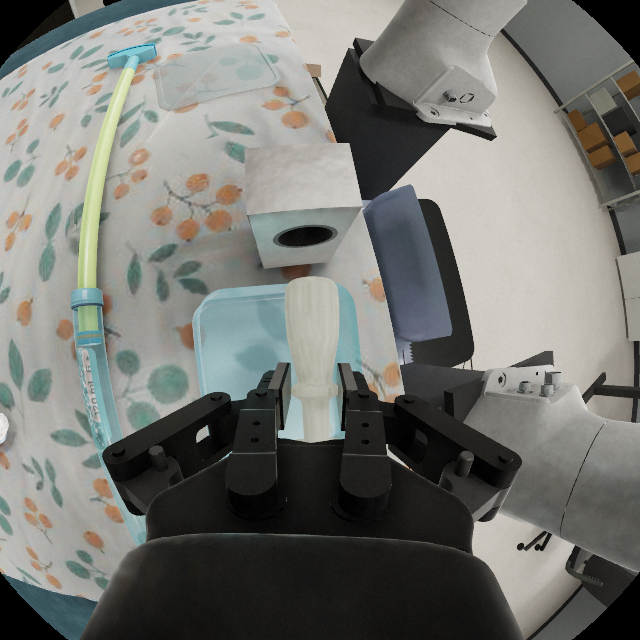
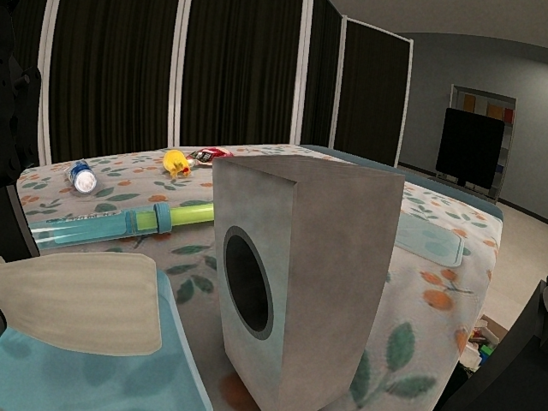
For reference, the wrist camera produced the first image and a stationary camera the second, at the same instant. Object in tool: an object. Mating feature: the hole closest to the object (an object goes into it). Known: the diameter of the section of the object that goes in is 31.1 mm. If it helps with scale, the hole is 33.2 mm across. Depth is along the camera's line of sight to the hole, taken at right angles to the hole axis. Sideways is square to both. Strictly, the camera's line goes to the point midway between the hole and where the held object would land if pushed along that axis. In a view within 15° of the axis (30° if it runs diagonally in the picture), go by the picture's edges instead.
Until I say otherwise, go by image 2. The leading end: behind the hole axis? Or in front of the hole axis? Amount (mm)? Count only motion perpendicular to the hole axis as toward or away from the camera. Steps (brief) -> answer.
Image 2: leading end at (157, 304), hole at (243, 284)
Image 1: leading end at (311, 283), hole at (305, 237)
Let g be the gap along the axis, d the offset away from image 2's camera, and s the offset downward in image 2
s ≈ 0.3 mm
In image 2 it looks 27.0 mm out along the axis: 0.94 g + 0.33 d = 27.0
In image 1 it looks 0.0 mm across the axis (right is positive): -0.87 d + 0.5 s = 0.0
Solving: g = 28.7 mm, d = 0.2 mm
Answer: Behind, 0.2 mm
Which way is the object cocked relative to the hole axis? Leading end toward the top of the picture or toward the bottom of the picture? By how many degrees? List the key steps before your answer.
Leading end at (157, 304)
50 mm back along its center line: (14, 295)
If it were straight, that would be at (15, 321)
The difference has a component of 26.6 px toward the top of the picture
At about 3.25 px/mm, that's 26.6 / 3.25 = 8.2 mm
Its rear end leans asin(8.2 / 50) = 9° that way, so its leading end points toward the bottom of the picture
Answer: Down, 9°
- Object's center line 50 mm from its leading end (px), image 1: (314, 370)
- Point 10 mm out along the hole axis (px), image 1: (307, 253)
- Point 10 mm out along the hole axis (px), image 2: (214, 291)
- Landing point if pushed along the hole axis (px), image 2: (243, 285)
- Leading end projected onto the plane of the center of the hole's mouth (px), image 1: (305, 237)
